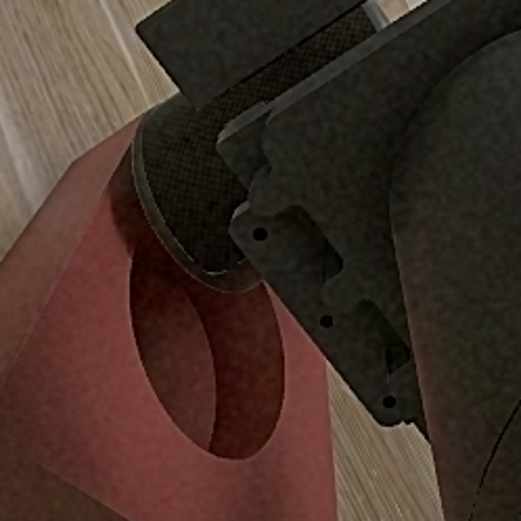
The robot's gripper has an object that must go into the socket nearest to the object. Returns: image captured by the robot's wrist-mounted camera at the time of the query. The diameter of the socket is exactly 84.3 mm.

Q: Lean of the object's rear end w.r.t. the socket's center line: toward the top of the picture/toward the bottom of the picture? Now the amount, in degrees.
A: 1° down

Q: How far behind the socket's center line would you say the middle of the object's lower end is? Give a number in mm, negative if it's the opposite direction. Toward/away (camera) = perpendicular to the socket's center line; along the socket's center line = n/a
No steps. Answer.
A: +9.6
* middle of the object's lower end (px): [200, 195]
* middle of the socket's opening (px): [217, 315]
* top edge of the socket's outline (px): [165, 210]
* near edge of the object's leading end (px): [143, 218]
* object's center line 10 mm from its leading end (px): [221, 182]
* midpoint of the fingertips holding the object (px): [338, 116]
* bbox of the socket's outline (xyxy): [129, 207, 285, 458]
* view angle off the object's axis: 62°
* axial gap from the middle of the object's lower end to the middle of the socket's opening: 10.1 mm
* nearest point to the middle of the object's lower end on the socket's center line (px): [239, 301]
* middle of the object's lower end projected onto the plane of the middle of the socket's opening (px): [180, 209]
